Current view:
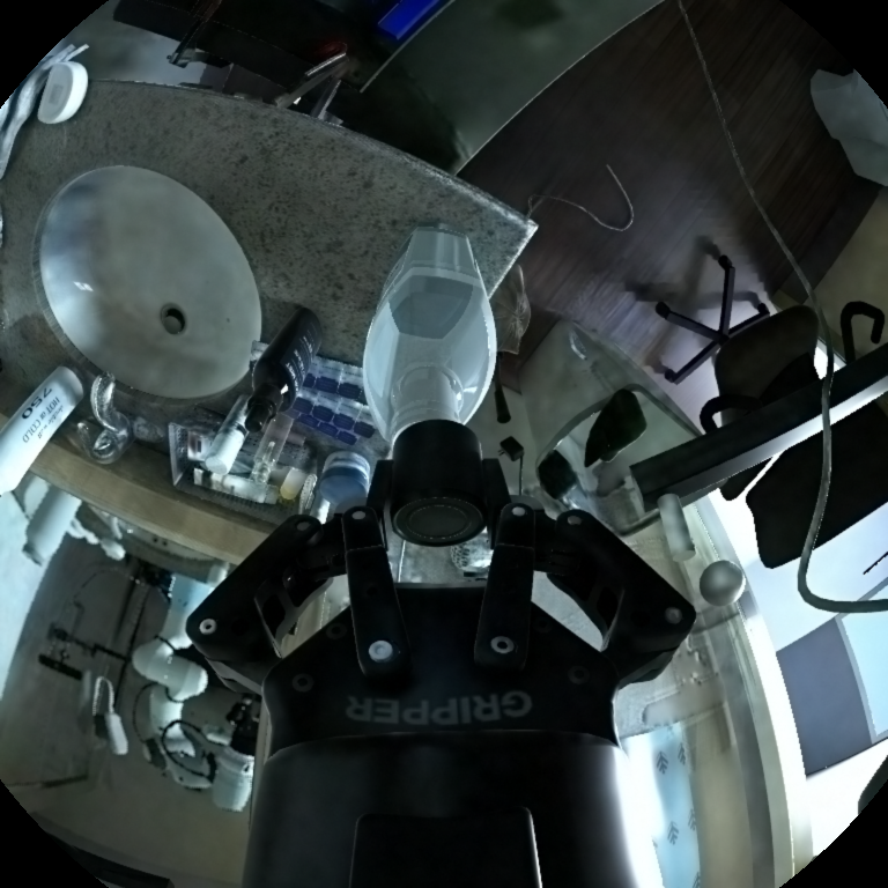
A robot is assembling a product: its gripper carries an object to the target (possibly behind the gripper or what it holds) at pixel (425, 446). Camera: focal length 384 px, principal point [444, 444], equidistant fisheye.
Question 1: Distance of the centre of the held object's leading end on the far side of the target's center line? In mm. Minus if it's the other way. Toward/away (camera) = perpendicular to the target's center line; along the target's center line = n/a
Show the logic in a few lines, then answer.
Leading end at [437, 451], target at [425, 446]
Gap along the axis ≈ 4.9 mm
Pushed straight on, it lands at [436, 444]
Its miss has a component of 2.6 px closer to the camera
Scale that way ≈ 1.5 px/mm
Offset = 2.6 / 1.5 = 1.7 mm
=> -1.7

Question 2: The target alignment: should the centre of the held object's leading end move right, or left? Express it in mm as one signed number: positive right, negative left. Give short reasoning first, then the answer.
Leading end at [437, 451], target at [425, 446]
Gap along the axis ≈ 4.9 mm
Pushed straight on, it lands at [436, 444]
Its miss has a component of 11.5 px right
Scale that way ≈ 2.07 px/mm
Offset = 11.5 / 2.07 = 5.6 mm
=> -5.6

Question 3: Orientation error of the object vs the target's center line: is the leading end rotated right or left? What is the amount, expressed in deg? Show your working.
Leading end at [437, 451]
30 mm back along its center line: [437, 502]
If it were straight, that would be at [437, 501]
The difference has a component of 0.2 px right
At about 2.38 px/mm, that's 0.2 / 2.38 = 0.1 mm
Its tail end leans asin(0.1 / 30) = 0° that way
=> 0 degrees
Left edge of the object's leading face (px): [393, 451]
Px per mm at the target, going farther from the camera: 1.5
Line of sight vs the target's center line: 44 degrees
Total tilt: 2 degrees
